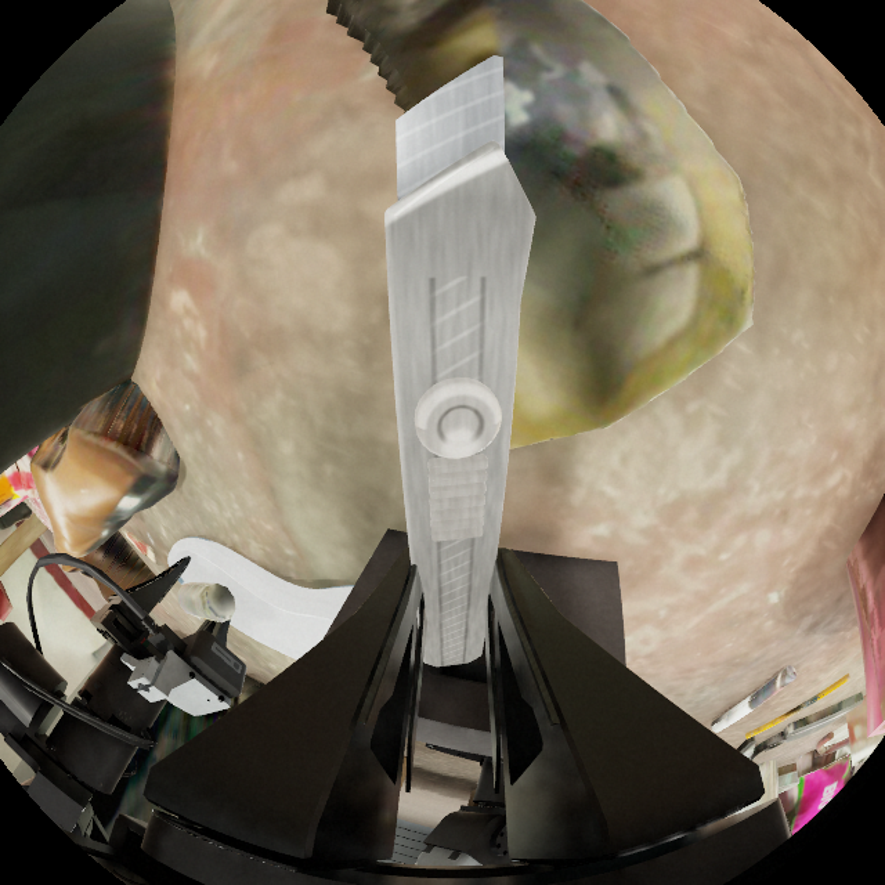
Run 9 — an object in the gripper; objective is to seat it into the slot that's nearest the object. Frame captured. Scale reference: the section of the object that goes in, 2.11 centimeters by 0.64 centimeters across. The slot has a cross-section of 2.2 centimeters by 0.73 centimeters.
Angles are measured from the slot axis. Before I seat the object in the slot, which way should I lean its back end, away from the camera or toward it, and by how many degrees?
Away from the camera, by 4 degrees.
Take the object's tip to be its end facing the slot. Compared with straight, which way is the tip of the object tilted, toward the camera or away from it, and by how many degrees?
Away from the camera, 4°
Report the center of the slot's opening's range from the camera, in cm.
14.5 cm
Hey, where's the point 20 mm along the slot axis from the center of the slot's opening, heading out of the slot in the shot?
(469, 644)
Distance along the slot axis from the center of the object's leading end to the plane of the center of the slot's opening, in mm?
2.5 mm
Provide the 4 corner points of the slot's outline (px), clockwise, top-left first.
(440, 656), (498, 668), (495, 684), (435, 673)
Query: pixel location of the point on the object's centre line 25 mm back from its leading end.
(452, 626)
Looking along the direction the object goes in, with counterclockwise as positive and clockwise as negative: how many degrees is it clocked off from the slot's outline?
23°
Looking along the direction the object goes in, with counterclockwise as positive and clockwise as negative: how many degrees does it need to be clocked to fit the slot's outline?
-23°
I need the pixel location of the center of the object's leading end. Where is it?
(451, 658)
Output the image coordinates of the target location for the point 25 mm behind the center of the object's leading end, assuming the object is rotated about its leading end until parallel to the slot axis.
(451, 622)
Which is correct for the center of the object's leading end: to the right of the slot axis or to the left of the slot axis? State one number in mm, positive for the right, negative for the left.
-5.8
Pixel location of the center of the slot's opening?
(467, 671)
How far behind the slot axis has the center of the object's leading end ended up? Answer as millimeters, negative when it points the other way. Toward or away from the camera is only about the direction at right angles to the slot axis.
3.8
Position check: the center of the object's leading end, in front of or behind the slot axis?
Behind
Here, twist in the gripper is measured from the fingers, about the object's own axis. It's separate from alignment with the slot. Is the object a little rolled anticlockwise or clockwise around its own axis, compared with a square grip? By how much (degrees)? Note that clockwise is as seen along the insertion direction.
9 deg anticlockwise
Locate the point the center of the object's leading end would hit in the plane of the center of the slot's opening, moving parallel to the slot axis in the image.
(451, 661)
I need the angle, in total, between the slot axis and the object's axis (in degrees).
4
